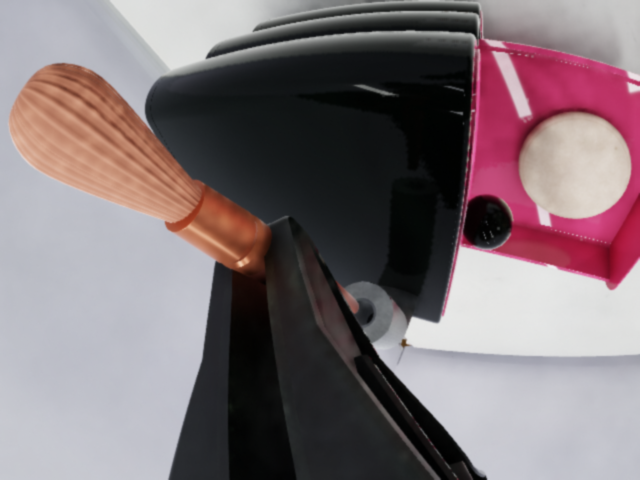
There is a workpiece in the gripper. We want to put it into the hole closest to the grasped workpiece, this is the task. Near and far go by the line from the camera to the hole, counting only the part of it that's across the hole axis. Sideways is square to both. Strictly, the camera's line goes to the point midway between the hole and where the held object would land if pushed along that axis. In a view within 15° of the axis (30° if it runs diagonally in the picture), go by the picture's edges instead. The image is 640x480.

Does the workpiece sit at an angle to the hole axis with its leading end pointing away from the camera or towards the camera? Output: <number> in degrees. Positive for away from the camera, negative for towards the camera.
-1

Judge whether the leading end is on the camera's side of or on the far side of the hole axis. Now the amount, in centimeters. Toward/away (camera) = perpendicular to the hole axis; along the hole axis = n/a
far side, 0.16 cm

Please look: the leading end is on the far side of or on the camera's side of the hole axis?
far side
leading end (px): (352, 307)
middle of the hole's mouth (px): (361, 313)
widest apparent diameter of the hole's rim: 26 px
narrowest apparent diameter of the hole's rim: 24 px
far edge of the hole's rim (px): (350, 306)
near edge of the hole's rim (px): (371, 319)
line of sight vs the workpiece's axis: 19°
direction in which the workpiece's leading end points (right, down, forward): [0.38, 0.37, 0.85]
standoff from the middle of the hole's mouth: 0.95 cm
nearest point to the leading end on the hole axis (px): (355, 309)
